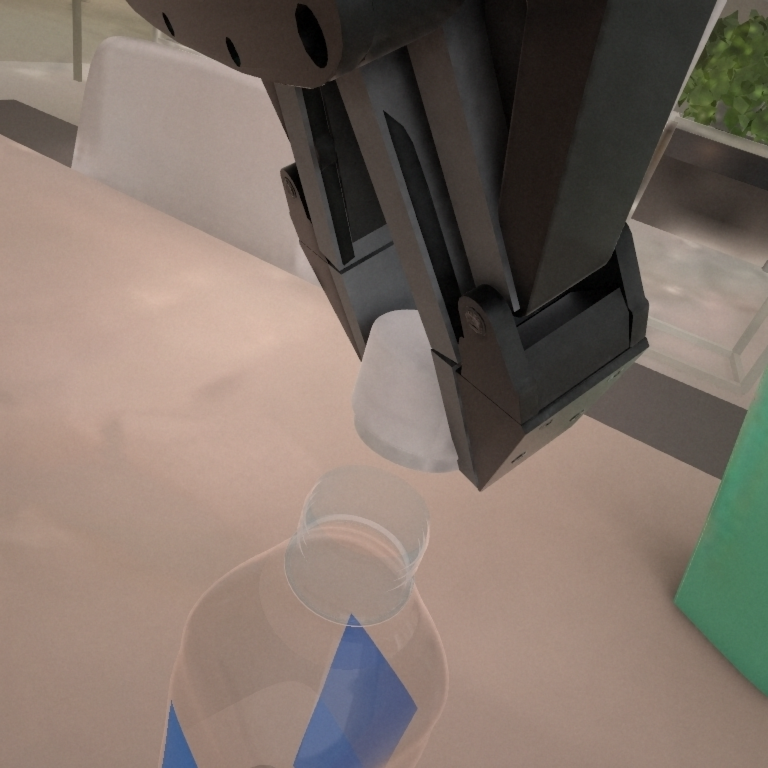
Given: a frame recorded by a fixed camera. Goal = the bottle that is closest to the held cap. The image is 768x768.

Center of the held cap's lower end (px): (414, 433)
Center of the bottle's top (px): (368, 514)
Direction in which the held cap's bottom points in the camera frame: [-0.25, 0.85, 0.46]
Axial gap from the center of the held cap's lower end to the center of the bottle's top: 7.3 mm
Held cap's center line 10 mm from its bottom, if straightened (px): (427, 399)
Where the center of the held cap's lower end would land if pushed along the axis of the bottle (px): (405, 457)
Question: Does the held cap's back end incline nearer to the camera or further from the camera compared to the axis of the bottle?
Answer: Further
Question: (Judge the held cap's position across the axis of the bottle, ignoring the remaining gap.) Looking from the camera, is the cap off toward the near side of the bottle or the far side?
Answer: Far side
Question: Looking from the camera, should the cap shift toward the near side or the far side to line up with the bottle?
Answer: Near side
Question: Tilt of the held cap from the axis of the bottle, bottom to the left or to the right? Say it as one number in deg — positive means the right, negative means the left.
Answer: 2
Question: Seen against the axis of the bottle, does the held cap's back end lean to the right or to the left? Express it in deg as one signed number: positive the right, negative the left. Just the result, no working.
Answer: -2
